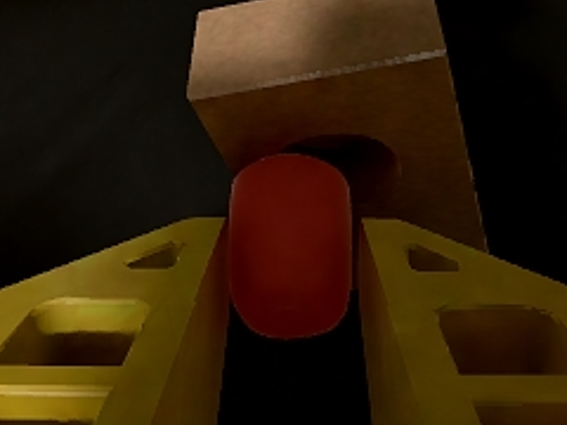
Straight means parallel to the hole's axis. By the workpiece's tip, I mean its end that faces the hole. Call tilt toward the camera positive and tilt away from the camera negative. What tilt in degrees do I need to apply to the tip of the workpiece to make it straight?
+5°
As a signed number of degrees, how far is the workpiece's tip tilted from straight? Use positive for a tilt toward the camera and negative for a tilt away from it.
-5°
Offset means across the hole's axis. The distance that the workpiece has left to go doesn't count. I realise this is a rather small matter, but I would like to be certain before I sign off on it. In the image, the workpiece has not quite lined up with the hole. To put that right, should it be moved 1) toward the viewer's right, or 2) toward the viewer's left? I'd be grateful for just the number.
1
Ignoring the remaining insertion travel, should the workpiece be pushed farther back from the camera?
Yes.
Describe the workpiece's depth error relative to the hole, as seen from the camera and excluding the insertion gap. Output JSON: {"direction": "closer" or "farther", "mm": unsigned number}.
{"direction": "closer", "mm": 1.9}
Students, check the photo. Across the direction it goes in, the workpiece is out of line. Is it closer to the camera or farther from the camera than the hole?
Closer
